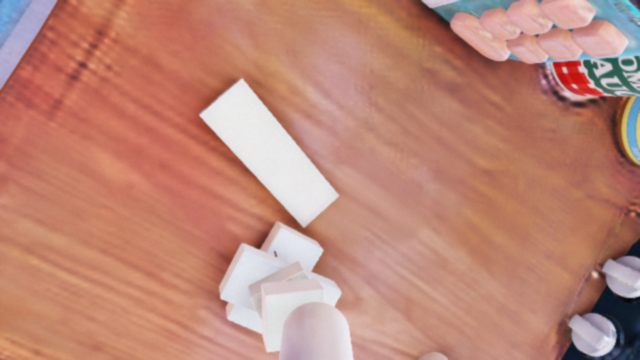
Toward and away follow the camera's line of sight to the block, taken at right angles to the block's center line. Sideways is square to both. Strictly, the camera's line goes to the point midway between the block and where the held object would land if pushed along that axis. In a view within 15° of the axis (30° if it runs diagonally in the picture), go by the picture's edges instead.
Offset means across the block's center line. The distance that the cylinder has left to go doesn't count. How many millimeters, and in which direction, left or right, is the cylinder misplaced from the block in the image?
6.4 mm, right
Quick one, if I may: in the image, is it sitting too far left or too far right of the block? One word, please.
right
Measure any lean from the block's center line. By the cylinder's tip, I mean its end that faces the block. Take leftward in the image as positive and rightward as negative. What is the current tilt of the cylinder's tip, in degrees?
-14°
